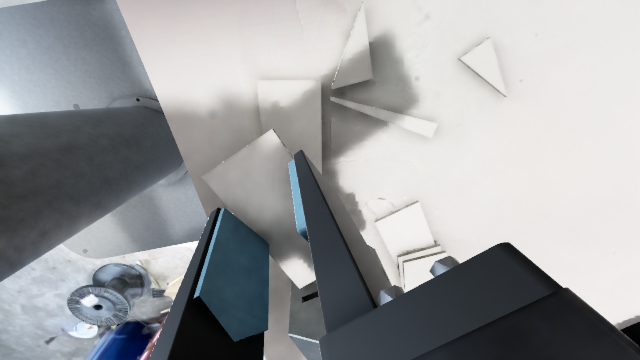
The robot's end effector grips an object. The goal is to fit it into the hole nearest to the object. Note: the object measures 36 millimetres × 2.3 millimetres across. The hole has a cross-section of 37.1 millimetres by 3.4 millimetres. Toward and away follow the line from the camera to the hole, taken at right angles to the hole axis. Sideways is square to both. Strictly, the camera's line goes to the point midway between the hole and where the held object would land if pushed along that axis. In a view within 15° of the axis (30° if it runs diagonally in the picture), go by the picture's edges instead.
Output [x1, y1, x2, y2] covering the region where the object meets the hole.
[190, 40, 480, 330]
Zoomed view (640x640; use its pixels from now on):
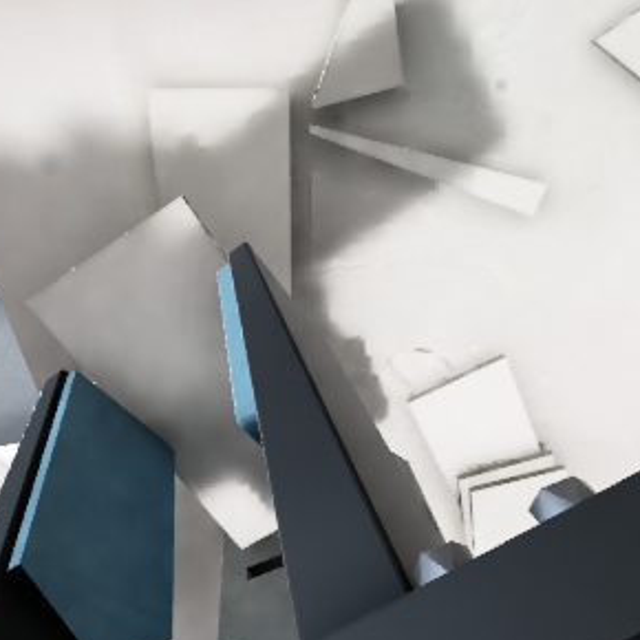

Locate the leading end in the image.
(307, 509)

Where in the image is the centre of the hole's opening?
(321, 544)

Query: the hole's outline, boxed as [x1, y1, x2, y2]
[246, 508, 399, 580]

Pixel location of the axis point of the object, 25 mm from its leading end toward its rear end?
(245, 430)

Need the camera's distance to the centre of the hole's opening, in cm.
12.5 cm

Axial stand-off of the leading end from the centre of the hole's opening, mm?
7.0 mm

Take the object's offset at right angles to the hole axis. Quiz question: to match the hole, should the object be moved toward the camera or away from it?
Toward it

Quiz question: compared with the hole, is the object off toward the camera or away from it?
Away from it

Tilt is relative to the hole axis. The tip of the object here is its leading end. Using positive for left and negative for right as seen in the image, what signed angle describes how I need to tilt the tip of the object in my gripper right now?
7°

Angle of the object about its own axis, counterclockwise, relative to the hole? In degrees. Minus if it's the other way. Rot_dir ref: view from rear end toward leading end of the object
0

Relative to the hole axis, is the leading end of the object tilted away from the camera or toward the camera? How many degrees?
5° toward

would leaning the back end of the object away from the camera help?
no

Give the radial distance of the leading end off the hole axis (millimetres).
4.1
